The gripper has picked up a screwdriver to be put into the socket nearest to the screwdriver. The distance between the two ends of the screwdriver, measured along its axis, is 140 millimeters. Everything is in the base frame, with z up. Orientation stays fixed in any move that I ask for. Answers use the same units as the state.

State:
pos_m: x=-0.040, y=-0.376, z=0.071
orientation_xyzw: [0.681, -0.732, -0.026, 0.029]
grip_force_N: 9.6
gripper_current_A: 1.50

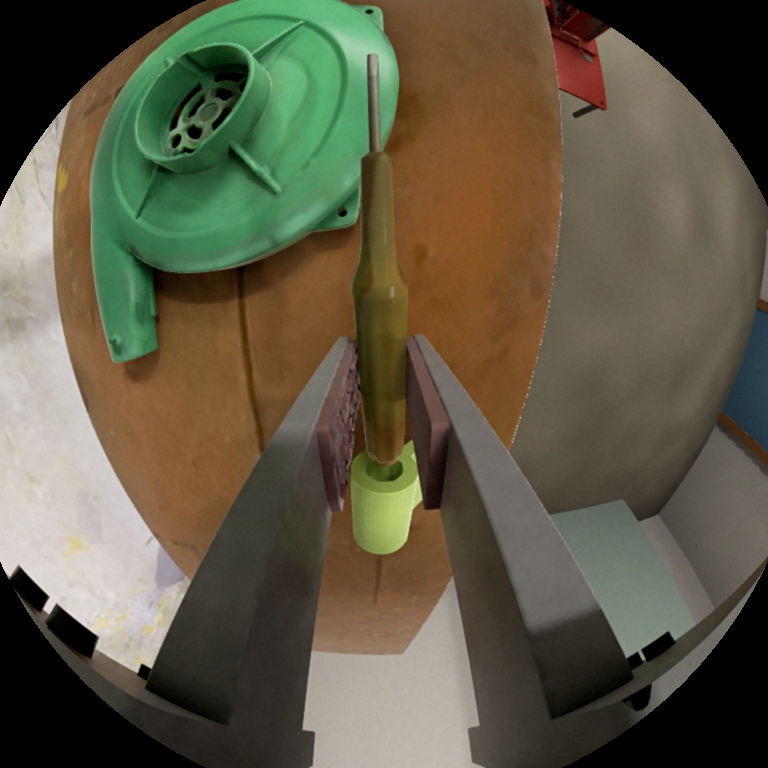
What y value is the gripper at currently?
-0.376
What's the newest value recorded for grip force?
9.6 N
